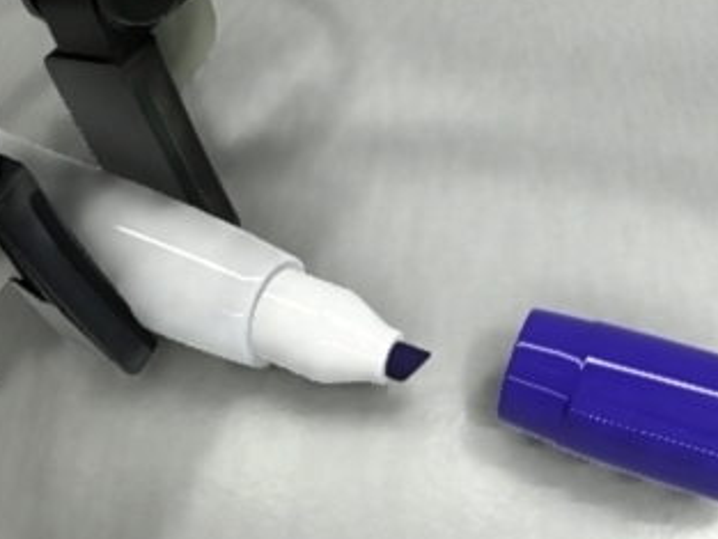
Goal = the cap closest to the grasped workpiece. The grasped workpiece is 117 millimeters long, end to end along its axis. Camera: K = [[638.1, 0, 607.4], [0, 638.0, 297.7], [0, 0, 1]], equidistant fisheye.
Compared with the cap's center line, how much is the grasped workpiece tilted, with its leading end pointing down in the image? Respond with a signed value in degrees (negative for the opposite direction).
1
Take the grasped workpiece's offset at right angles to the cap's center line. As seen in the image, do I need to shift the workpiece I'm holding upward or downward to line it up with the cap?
upward
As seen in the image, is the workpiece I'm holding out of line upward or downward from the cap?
downward
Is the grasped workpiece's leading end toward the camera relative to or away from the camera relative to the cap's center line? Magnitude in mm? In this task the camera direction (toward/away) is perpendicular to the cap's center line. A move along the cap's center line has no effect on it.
Can't tell exactly from this view: probably between 5.0 mm toward and 6.0 mm away. I'd look again from closer, or from another side.
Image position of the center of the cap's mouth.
[515, 363]
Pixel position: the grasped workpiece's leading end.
[428, 364]
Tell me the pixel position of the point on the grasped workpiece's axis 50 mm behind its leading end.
[130, 243]
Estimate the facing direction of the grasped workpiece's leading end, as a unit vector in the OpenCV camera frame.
[0.95, 0.32, 0.00]
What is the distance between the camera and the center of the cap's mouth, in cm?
7.8 cm
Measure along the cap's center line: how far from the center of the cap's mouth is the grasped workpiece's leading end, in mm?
9.7 mm
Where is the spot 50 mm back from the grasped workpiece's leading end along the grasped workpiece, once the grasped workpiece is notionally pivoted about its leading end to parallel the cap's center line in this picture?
[129, 247]
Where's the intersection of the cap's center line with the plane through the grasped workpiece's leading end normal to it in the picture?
[442, 338]
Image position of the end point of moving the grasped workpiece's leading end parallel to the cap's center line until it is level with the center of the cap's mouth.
[504, 390]
